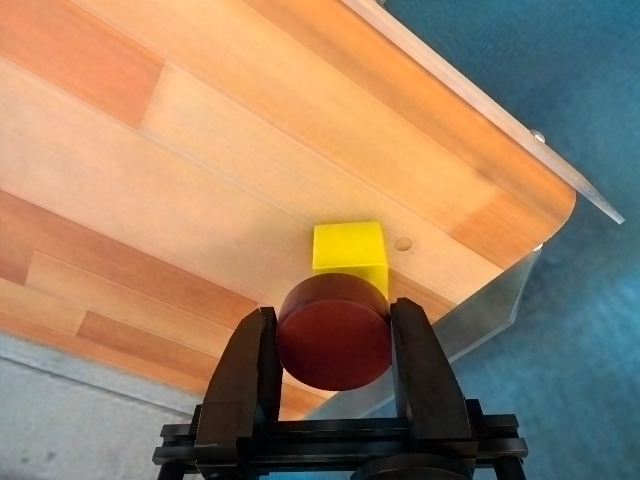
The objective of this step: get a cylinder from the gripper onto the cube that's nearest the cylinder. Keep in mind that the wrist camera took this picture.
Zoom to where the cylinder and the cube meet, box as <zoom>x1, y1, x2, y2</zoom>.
<zoom>210, 210, 420, 420</zoom>
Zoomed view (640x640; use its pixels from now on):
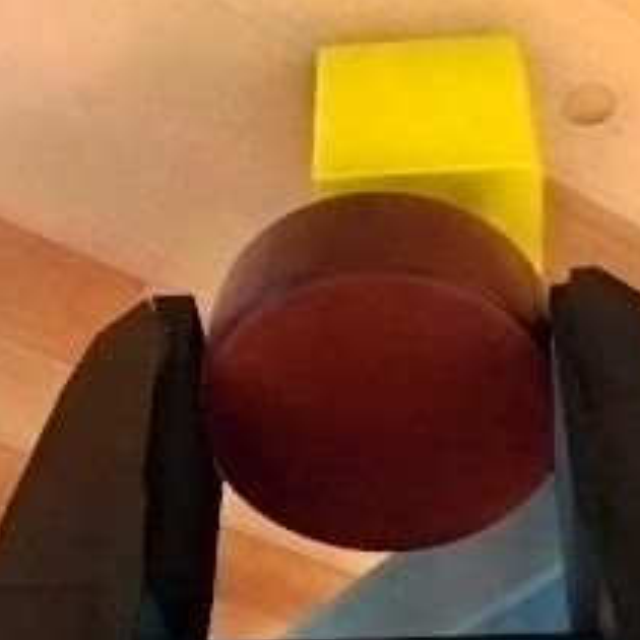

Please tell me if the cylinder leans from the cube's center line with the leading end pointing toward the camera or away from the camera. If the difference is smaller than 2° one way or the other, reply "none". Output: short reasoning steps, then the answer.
If it were straight, the cylinder would be seen about 51° from end-on
It's seen about 37° from end-on
Its rear end leans 51 - 37 = 14° toward the camera, so its leading end points away from the camera
So: away

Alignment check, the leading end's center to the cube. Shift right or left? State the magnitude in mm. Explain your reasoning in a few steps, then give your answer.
Leading end at (382, 331), cube at (432, 252)
Gap along the axis ≈ 14.9 mm
Pushed straight on, it lands at (381, 243)
Its miss has a component of 51.0 px left
Scale that way ≈ 7.47 px/mm
Offset = 51.0 / 7.47 = 6.8 mm
So: right, 6.8 mm

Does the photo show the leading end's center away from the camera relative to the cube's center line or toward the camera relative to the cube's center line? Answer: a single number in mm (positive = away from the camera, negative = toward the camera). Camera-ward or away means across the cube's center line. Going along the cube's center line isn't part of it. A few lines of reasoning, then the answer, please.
Leading end at (382, 331), cube at (432, 252)
Gap along the axis ≈ 14.9 mm
Pushed straight on, it lands at (381, 243)
Its miss has a component of 10.7 px toward the camera
Scale that way ≈ 5.15 px/mm
Offset = 10.7 / 5.15 = 2.1 mm
So: -2.1

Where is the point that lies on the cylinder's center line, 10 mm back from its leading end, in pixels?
(381, 384)

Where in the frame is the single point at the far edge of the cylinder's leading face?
(388, 460)

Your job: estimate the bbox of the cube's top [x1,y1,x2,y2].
[312, 167, 544, 327]

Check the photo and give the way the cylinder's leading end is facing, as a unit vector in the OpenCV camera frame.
[0.05, -0.44, 0.90]

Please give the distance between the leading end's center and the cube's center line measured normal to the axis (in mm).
7.1 mm
